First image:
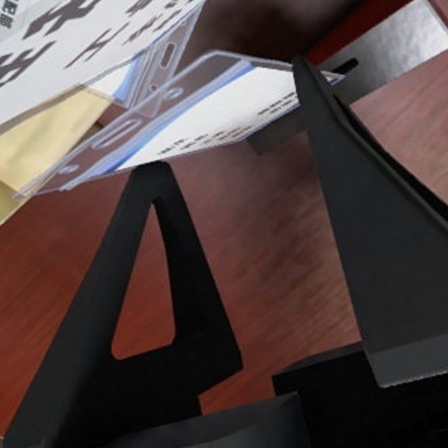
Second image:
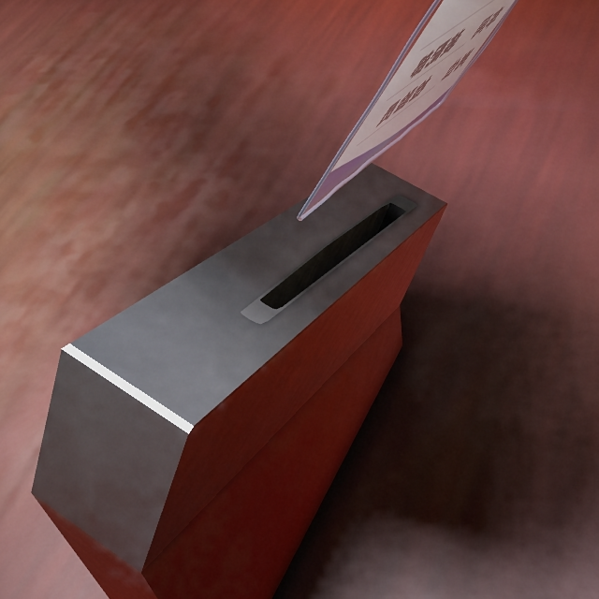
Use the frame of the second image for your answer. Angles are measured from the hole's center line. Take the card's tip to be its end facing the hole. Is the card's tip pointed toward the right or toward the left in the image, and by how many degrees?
Toward the left, 10°
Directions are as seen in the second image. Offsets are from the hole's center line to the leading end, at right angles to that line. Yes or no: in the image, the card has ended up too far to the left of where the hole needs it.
Yes
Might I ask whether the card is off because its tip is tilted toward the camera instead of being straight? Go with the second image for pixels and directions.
No
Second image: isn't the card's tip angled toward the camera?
no
